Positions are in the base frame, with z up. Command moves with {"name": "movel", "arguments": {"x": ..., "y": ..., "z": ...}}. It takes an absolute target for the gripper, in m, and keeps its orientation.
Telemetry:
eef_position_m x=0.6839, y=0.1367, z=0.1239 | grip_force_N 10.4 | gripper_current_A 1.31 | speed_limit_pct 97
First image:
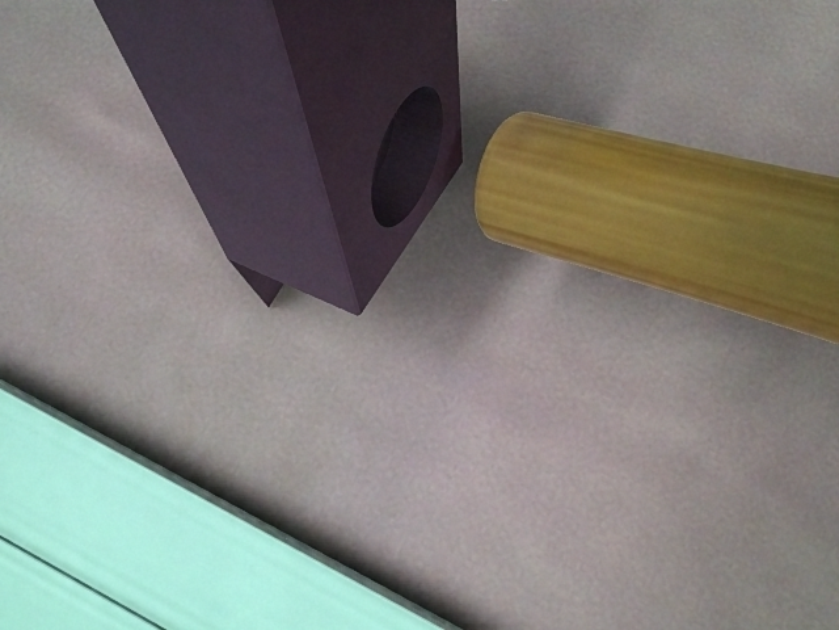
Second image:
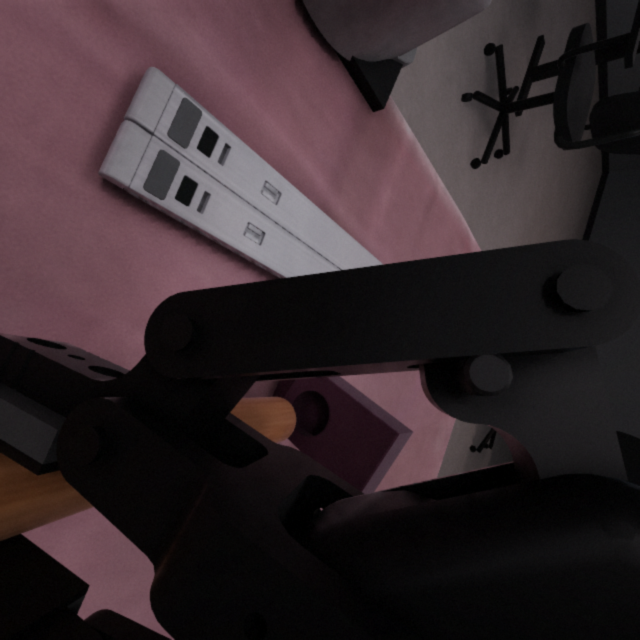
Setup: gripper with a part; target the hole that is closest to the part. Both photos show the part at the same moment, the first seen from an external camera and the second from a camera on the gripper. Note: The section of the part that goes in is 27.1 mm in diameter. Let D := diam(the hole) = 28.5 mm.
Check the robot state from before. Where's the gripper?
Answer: x=0.6839, y=0.1367, z=0.1239
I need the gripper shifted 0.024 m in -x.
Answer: {"name": "movel", "arguments": {"x": 0.6599, "y": 0.1367, "z": 0.1239}}
